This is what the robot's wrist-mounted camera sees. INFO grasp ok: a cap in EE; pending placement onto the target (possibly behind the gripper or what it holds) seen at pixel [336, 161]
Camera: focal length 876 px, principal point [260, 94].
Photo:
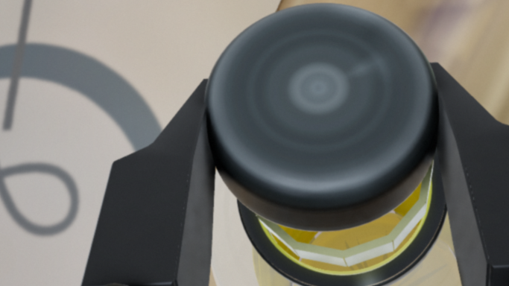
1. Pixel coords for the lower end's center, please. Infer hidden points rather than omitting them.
[322, 127]
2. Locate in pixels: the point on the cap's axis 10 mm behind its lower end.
[319, 98]
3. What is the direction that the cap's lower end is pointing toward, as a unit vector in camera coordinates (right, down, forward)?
[0.11, 0.52, 0.85]
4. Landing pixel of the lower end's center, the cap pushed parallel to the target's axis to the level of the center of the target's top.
[325, 135]
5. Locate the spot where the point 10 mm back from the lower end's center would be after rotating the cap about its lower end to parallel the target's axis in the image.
[316, 109]
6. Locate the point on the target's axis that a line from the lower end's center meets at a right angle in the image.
[334, 154]
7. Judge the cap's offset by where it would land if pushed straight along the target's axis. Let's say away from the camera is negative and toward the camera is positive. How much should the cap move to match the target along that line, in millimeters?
+5.5 mm
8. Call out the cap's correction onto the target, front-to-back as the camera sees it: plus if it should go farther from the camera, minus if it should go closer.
-5.5 mm
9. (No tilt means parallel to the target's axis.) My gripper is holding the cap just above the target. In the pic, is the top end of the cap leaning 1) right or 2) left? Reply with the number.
1
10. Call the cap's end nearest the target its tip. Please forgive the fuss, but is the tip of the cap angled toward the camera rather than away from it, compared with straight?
Yes
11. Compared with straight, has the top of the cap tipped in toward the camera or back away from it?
It has tipped 11 degrees back away from the camera.
